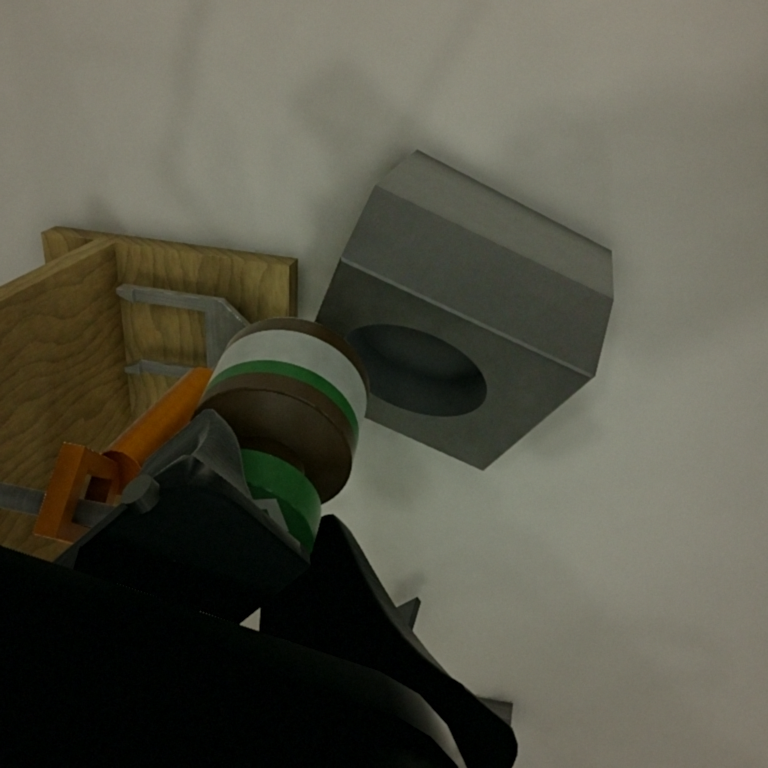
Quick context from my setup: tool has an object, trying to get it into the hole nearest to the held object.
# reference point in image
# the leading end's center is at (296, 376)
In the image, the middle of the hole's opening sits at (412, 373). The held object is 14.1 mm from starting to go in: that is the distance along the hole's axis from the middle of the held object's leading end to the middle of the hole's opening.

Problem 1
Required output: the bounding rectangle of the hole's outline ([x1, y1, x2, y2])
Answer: [339, 324, 486, 416]
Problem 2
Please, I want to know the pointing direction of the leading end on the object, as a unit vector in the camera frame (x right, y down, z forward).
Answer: [0.13, -0.61, 0.78]
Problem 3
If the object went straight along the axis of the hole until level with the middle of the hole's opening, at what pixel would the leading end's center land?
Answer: (315, 337)
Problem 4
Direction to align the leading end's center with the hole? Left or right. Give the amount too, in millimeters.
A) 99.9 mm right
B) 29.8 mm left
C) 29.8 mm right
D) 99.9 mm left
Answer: C
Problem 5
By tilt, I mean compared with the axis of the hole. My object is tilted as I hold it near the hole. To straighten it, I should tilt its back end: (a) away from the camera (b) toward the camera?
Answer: a
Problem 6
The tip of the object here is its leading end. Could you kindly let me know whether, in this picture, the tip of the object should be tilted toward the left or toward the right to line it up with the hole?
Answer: The tip should be tilted toward the right.
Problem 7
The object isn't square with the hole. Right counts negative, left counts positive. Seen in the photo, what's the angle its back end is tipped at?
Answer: -5°
